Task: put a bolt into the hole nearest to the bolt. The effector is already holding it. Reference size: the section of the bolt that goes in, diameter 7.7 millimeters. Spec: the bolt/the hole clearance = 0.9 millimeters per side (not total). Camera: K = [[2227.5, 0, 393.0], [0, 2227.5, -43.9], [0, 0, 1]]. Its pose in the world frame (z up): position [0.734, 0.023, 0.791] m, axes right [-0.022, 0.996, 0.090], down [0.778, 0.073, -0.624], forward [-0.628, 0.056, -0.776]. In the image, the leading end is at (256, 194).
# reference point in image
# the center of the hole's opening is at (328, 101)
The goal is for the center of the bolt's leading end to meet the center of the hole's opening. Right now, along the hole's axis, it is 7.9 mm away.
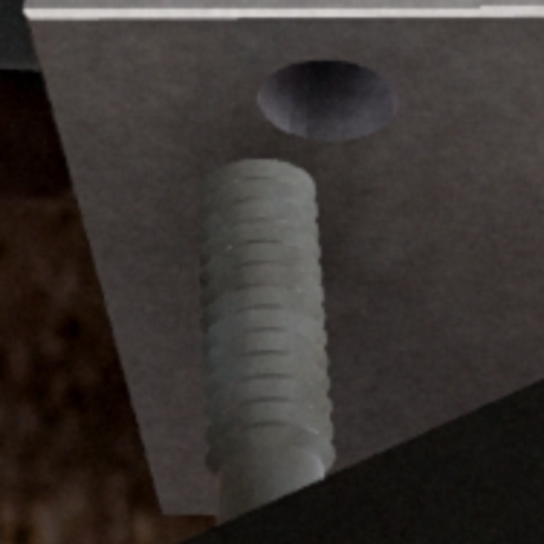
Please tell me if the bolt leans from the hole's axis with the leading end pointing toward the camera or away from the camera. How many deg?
Away, 3 degrees

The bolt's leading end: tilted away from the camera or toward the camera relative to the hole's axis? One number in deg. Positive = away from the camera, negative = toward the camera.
3

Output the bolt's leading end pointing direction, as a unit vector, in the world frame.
[-0.99, -0.10, -0.05]

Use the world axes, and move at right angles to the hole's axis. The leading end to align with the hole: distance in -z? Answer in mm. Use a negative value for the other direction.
0.2

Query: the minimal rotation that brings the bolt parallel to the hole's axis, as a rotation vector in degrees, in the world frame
[0, 3, -6]

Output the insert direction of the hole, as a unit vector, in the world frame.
[-1.00, 0.00, 0.00]

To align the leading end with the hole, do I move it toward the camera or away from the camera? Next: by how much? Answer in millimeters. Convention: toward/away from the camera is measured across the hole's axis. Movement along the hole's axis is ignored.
Away, 0.3 mm

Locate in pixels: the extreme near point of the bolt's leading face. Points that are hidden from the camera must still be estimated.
(257, 158)

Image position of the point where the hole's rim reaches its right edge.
(398, 105)

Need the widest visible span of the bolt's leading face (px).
120 px

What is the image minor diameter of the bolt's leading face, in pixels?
69 px

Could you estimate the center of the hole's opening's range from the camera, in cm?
15.1 cm

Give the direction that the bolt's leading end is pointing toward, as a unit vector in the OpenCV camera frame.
[-0.08, -0.75, 0.66]

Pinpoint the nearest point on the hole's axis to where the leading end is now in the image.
(323, 200)

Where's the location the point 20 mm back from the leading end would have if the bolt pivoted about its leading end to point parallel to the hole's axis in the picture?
(236, 478)

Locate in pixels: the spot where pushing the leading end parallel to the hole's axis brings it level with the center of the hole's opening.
(263, 95)

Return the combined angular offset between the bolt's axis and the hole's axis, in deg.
6 degrees
